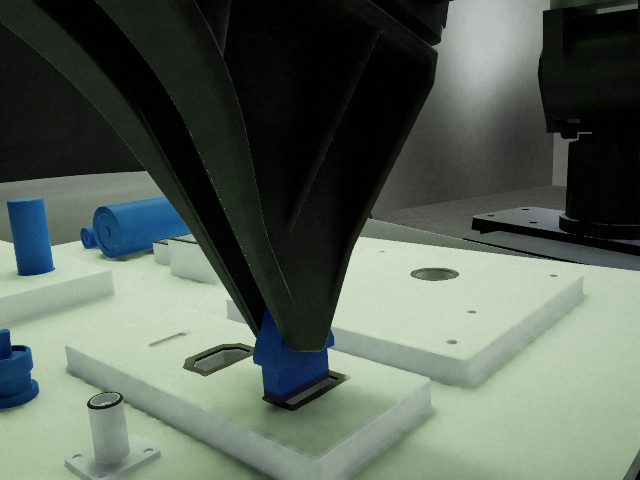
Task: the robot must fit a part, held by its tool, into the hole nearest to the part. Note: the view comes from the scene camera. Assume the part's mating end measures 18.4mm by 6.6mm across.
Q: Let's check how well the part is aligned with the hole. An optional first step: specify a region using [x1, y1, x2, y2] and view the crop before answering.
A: [230, 330, 360, 460]
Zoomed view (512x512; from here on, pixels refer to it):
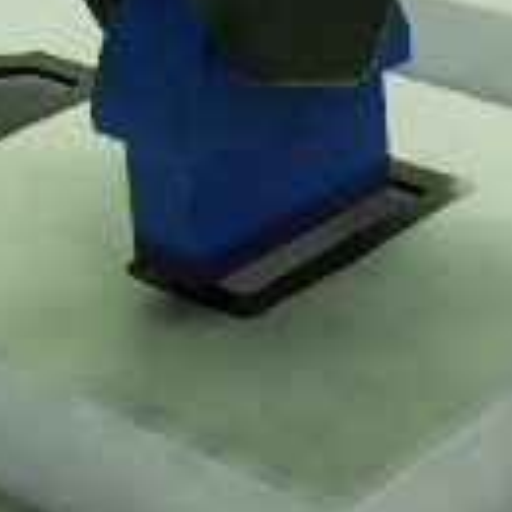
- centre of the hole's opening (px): [303, 226]
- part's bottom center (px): [267, 223]
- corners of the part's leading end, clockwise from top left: [134, 262], [325, 163], [392, 186], [201, 290]
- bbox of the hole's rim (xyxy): [166, 163, 432, 297]
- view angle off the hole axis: 64°
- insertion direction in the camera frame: [0.05, 0.98, 0.21]
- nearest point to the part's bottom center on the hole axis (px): [301, 199]
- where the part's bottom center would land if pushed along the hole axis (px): [268, 251]
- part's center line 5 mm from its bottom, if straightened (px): [262, 155]
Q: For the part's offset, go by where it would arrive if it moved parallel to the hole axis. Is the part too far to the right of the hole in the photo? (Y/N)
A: N
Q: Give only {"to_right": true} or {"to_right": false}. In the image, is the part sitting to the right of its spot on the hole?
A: {"to_right": false}
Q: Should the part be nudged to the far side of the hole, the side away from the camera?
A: Yes
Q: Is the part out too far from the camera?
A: No
